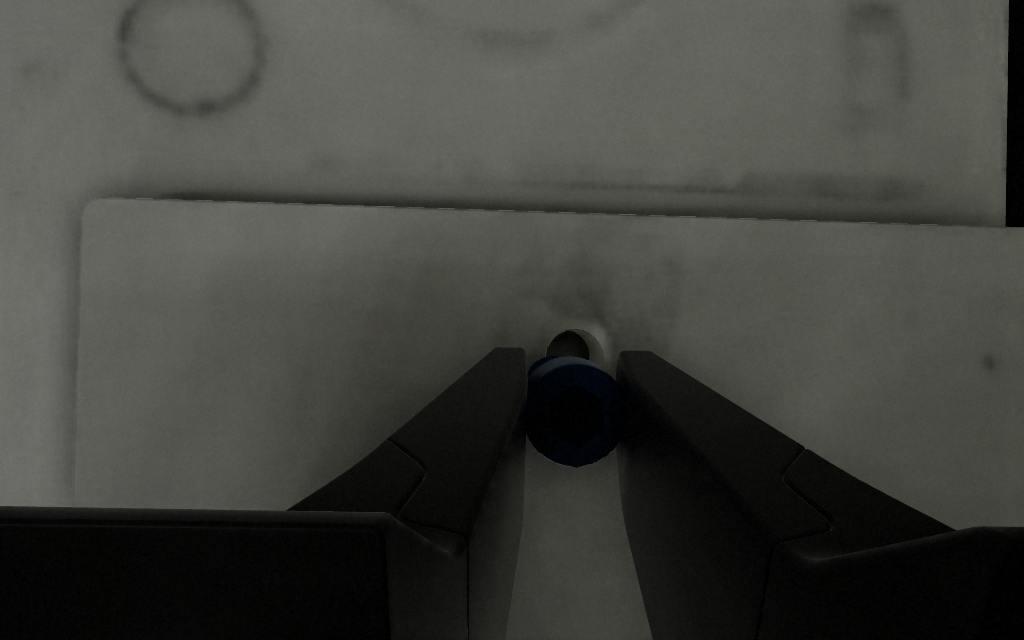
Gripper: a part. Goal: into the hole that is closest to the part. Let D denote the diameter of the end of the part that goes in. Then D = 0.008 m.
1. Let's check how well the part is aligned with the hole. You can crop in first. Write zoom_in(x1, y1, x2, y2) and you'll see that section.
zoom_in(450, 270, 630, 450)
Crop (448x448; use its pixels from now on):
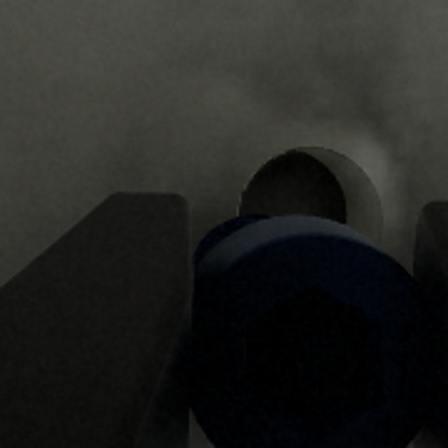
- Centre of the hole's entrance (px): (310, 220)
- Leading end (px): (252, 278)
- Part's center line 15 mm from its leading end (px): (282, 319)
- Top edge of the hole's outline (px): (309, 147)
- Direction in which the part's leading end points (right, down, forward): [-0.06, -0.07, 1.00]
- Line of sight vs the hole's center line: 8°
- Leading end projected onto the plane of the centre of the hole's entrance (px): (249, 277)
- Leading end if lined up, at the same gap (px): (313, 221)
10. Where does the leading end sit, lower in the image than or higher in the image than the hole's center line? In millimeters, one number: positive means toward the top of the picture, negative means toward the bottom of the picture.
-4
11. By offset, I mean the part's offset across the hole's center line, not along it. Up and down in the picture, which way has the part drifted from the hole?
Down
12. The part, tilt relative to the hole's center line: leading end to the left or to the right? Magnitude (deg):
0°
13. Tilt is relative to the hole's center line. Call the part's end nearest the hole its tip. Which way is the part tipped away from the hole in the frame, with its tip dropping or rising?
rising
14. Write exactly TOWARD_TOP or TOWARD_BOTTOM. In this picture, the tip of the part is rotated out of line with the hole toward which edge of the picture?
TOWARD_TOP
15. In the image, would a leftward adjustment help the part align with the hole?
No
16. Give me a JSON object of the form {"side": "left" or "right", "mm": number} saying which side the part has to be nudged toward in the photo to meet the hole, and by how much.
{"side": "right", "mm": 4}
